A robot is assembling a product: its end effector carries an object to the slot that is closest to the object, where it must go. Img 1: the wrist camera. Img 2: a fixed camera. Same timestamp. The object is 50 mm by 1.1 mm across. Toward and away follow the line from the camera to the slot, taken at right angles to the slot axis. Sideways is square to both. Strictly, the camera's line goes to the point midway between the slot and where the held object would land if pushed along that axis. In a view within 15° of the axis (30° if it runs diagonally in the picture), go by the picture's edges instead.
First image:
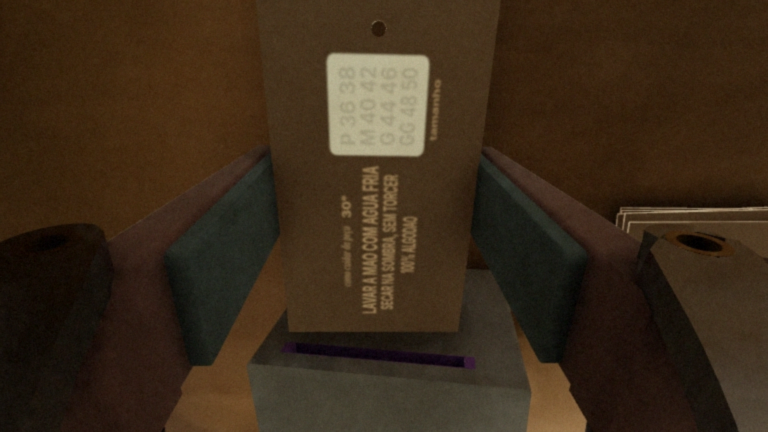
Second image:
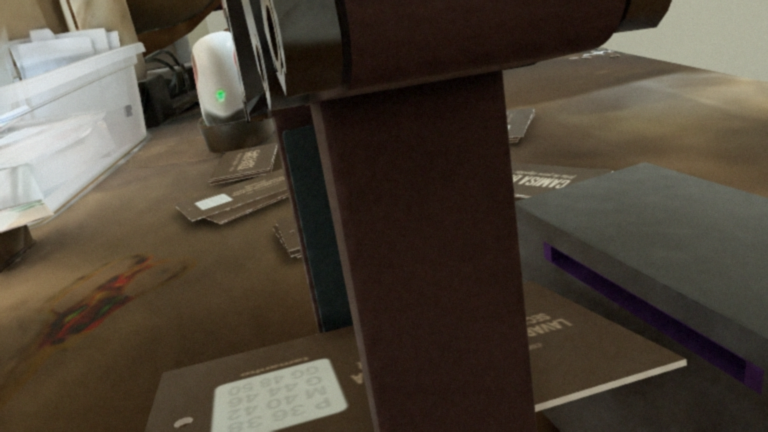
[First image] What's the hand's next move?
Tilt the object's rear end 3° to the left and 4° away from the viewer, pivoting on its leading end. Roll it 11° clockwise, as seen from its rear end. Then slide it straight in.
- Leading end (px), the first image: [374, 330]
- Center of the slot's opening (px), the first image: [375, 354]
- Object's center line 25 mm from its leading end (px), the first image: [375, 257]
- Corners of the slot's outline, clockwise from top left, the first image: [295, 342], [464, 356], [464, 367], [289, 352]
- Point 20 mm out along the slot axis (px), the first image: [372, 298]
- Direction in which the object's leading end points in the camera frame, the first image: [-0.02, 0.91, 0.41]
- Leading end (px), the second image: [592, 314]
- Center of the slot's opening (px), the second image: [628, 301]
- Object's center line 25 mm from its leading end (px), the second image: [479, 344]
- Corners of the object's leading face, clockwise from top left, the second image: [530, 280], [686, 358], [686, 365], [531, 284]
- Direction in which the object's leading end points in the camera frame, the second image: [0.96, -0.20, 0.22]
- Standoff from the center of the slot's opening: 8.9 mm
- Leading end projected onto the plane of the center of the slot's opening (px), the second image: [628, 300]
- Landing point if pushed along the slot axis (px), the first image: [375, 354]
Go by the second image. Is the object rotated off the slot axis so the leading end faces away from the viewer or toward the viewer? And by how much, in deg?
1° toward
